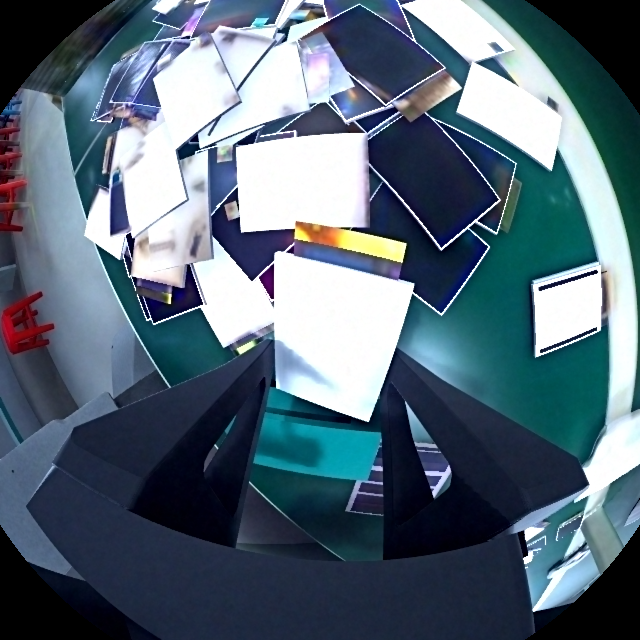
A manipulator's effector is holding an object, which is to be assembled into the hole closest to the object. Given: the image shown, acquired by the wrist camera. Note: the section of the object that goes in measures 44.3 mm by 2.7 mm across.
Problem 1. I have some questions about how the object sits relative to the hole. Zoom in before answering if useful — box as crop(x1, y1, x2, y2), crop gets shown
crop(170, 180, 450, 460)
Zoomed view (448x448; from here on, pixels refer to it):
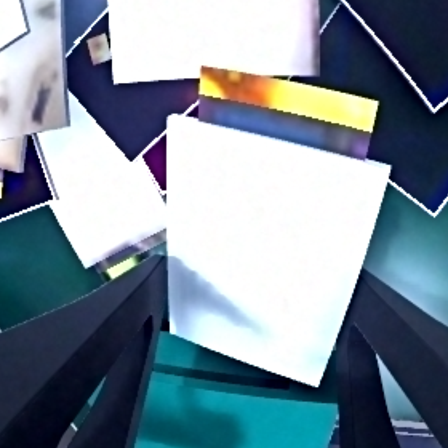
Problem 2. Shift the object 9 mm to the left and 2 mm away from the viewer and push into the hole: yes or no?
No. Swing the object's rear end 7° to the left, pivoting on its leading end. Twist it 12° anticlockwise, as seen from its rear end. Then make that move, and push it straight in.
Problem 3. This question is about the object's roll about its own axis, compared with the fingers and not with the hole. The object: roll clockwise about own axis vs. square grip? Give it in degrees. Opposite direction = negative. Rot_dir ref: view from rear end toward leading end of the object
19
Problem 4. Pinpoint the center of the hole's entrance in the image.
(213, 376)
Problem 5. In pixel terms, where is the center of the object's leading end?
(242, 357)
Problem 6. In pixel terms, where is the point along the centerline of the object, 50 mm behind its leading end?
(267, 200)
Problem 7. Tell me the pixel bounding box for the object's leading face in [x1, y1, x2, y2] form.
[171, 327, 318, 387]
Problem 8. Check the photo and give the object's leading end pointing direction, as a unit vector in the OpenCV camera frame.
[-0.09, 0.83, 0.55]
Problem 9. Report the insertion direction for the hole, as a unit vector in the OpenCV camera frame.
[0.03, 0.83, 0.55]
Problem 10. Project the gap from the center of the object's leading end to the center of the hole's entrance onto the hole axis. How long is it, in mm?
11 mm
